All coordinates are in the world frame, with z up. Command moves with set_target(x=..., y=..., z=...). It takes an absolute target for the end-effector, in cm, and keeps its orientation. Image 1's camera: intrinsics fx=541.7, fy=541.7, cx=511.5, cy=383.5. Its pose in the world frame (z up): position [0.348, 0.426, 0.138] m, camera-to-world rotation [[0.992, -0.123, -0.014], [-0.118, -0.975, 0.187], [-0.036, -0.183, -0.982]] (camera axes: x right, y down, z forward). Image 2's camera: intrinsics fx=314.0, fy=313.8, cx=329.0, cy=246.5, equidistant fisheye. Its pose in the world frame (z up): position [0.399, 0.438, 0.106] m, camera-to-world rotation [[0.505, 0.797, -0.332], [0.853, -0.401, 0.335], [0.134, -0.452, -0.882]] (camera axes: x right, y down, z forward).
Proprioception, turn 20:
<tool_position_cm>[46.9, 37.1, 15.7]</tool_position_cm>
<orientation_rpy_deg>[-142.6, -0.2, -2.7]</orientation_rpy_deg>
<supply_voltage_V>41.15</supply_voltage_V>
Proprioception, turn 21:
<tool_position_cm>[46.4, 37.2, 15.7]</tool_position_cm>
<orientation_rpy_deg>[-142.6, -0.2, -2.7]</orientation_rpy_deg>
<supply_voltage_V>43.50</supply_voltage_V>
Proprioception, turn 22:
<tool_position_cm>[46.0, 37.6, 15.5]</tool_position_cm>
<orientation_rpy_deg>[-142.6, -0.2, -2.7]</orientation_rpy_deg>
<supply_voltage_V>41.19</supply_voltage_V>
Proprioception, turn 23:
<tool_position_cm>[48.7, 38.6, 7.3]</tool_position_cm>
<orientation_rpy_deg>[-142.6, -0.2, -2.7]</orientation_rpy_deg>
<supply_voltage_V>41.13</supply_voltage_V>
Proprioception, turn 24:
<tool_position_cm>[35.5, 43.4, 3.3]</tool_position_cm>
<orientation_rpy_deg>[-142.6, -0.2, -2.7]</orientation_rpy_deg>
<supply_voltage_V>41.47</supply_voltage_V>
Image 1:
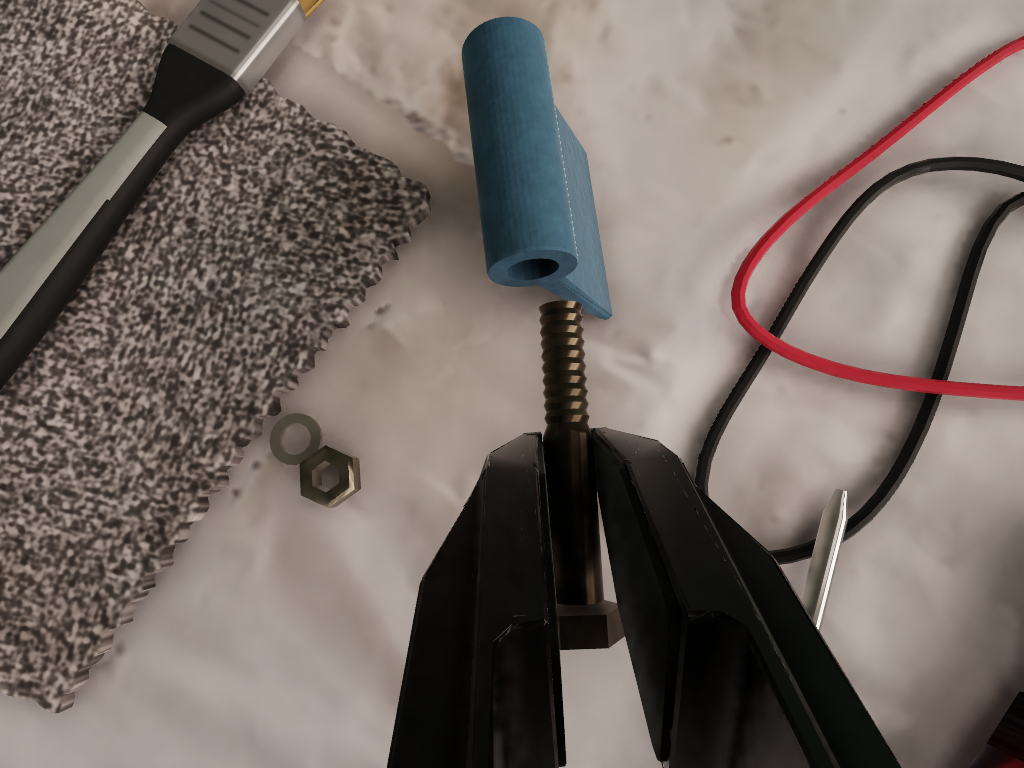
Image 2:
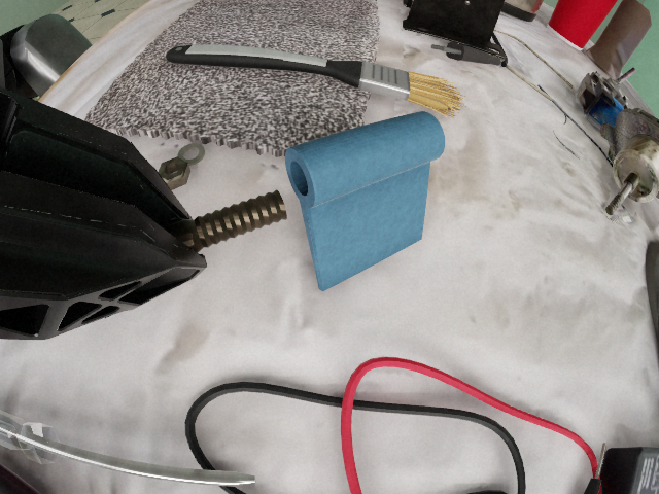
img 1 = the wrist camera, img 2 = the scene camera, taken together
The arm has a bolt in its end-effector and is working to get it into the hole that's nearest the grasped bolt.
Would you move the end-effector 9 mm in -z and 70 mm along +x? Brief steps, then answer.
Now at [35.5, 43.4, 3.3]
Move by [7.0, 0.0, -0.9]
x: 35.5 + 7.0 = 42.5
y: 43.4 + 0.0 = 43.4
z: 3.3 - 0.9 = 2.4
Final answer: set_target(x=42.5, y=43.4, z=2.4)
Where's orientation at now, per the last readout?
[-142.6, -0.2, -2.7]
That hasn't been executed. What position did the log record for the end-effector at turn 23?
[48.7, 38.6, 7.3]
